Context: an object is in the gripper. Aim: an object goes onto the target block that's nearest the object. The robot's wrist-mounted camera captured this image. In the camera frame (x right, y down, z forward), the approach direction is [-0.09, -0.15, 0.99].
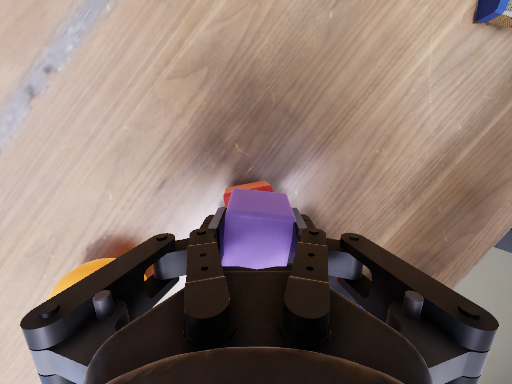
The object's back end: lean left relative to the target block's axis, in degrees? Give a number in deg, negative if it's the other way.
5

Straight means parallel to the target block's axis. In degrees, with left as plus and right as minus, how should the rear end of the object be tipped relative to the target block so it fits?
-5°

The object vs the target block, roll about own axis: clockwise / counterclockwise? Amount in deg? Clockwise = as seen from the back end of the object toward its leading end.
17 degrees clockwise

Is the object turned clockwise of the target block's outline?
Yes.

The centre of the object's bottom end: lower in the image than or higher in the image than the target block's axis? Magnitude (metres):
0.002 m higher

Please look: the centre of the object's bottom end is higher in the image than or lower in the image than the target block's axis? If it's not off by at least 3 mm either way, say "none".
none

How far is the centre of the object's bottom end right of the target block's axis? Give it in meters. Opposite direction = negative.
0.003

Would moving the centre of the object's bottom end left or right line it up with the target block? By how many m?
0.003 m left

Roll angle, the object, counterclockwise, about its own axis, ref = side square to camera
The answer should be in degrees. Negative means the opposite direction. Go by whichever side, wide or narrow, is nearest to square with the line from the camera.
-8

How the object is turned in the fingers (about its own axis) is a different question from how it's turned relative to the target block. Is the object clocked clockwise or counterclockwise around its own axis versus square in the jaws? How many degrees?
7 degrees clockwise

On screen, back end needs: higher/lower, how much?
Higher, 12°
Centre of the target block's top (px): (252, 213)
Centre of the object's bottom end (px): (256, 214)
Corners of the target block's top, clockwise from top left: (222, 195), (271, 185), (279, 231), (233, 241)
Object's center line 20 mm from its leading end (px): (257, 227)
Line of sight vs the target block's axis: 15 degrees
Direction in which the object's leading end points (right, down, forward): [0.00, -0.35, 0.94]

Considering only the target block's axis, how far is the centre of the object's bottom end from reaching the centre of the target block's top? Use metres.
Unclear from nearly end-on: about 0.000 to 0.020 m. A side view would help.
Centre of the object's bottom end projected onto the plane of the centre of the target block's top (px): (255, 211)
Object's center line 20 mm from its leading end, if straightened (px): (259, 221)
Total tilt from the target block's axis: 13 degrees
